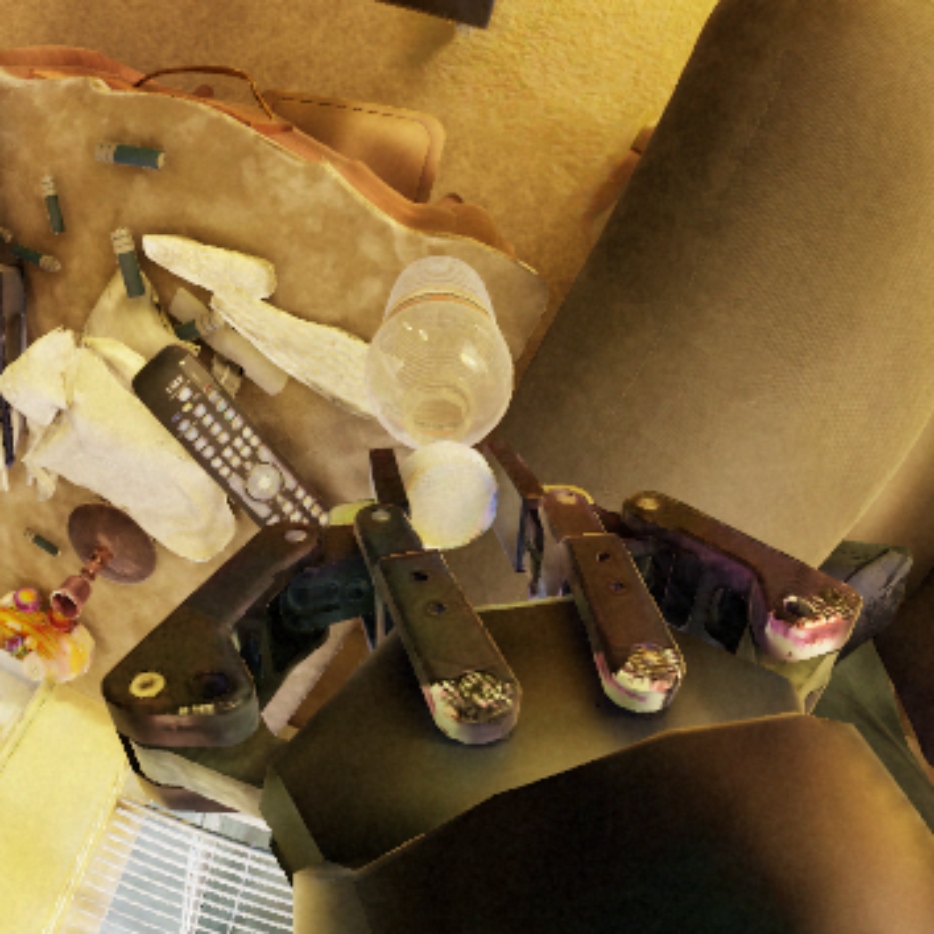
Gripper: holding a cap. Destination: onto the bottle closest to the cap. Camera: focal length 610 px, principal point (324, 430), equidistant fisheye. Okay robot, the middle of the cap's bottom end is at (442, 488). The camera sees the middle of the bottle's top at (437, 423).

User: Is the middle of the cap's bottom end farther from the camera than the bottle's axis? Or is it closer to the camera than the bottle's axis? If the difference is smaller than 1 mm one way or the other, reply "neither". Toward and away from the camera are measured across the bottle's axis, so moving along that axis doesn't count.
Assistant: closer

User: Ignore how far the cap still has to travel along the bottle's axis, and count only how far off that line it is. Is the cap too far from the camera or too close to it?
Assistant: Too close to the camera, by 5.1 mm.

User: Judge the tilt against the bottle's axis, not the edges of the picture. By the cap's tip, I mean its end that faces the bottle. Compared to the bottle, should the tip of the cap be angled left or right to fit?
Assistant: Right.

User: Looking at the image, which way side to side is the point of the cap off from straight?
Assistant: Left

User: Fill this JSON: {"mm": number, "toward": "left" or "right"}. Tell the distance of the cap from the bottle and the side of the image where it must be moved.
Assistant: {"mm": 2.0, "toward": "left"}

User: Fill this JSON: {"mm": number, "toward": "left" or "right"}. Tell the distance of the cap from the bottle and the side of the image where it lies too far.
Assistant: {"mm": 2.0, "toward": "right"}
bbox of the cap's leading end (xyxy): [391, 441, 491, 533]
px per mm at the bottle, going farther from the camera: 2.5
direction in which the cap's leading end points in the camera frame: [-0.01, -0.35, 0.94]
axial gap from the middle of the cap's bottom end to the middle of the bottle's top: 54.0 mm
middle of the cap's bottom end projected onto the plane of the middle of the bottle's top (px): (443, 410)
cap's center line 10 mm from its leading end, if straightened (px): (441, 508)
